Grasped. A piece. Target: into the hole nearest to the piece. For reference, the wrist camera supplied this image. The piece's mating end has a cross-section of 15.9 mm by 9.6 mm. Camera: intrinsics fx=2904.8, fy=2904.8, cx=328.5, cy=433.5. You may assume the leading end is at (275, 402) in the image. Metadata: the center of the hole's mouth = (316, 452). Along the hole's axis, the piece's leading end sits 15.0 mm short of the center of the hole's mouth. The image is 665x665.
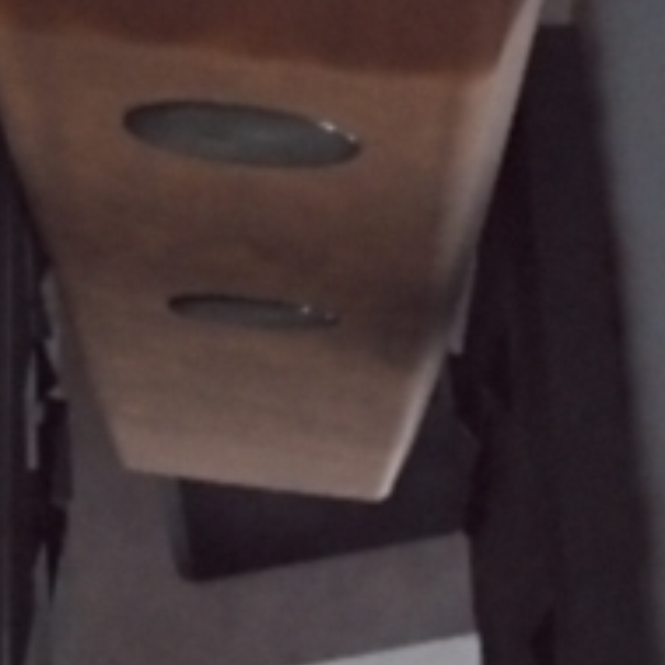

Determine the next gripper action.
Tilt the piece's rear end 3.5 deg left and 5.9 deg up in the image, pivoting on its leading end. Twist it 17.6 deg counterclockwise, as seen from its rear end. Shift the piece 1.6 mm right. Then push it straight in.
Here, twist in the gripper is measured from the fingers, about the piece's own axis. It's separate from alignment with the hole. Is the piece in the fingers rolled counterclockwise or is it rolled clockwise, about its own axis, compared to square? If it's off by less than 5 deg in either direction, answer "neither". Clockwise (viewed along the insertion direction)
Clockwise
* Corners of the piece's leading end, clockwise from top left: (146, 298), (424, 332), (403, 506), (123, 472)
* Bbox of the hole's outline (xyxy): [145, 326, 471, 582]
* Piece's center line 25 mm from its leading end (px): (276, 331)
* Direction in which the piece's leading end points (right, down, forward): [-0.02, 0.12, 0.99]
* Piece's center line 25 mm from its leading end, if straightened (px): (243, 275)
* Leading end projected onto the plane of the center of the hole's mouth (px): (289, 460)
